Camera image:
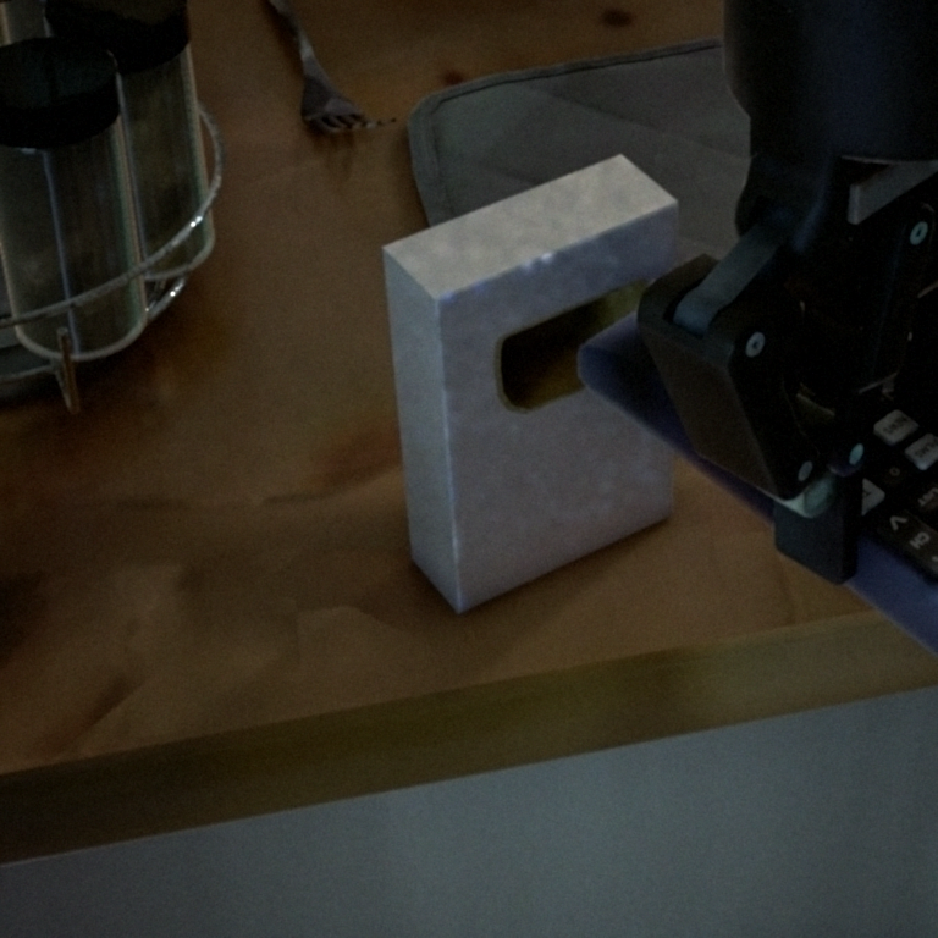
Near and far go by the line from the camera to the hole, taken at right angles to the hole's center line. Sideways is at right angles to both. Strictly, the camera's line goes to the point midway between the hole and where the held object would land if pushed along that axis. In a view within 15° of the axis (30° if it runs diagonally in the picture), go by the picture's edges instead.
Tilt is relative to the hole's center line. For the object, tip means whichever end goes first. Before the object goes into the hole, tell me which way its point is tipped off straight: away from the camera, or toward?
Toward
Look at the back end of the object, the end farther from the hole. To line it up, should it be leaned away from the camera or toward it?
Toward it
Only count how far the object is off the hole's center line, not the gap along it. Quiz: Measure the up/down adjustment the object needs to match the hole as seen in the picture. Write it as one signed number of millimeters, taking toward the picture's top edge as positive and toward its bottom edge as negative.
-15.7 mm
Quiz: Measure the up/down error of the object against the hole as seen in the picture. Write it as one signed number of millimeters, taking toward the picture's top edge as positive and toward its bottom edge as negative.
+15.7 mm
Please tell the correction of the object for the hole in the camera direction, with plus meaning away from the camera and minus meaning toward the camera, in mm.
-4.8 mm
